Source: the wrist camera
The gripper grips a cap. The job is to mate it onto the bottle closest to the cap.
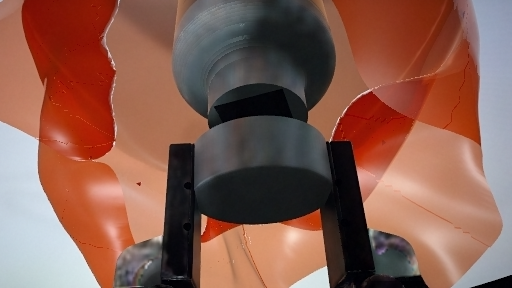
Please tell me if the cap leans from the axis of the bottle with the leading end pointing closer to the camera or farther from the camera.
Closer
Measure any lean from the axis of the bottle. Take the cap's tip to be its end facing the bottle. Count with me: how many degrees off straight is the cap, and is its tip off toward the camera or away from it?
9.1 degrees, toward the camera.
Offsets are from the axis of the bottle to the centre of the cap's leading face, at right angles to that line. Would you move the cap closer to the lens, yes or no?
Yes
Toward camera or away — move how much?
1.5 mm toward the camera.
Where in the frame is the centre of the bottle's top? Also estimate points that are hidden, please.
(258, 121)
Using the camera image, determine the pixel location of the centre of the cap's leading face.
(259, 154)
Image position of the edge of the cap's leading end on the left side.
(192, 159)
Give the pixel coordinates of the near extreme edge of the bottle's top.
(255, 83)
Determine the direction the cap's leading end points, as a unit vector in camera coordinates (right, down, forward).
[-0.06, -0.85, 0.52]
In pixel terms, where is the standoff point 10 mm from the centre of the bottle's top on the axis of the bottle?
(260, 146)
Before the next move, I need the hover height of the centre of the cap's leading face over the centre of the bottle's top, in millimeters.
11.7
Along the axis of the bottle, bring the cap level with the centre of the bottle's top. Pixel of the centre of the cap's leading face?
(257, 124)
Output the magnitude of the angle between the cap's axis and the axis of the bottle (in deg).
9.1
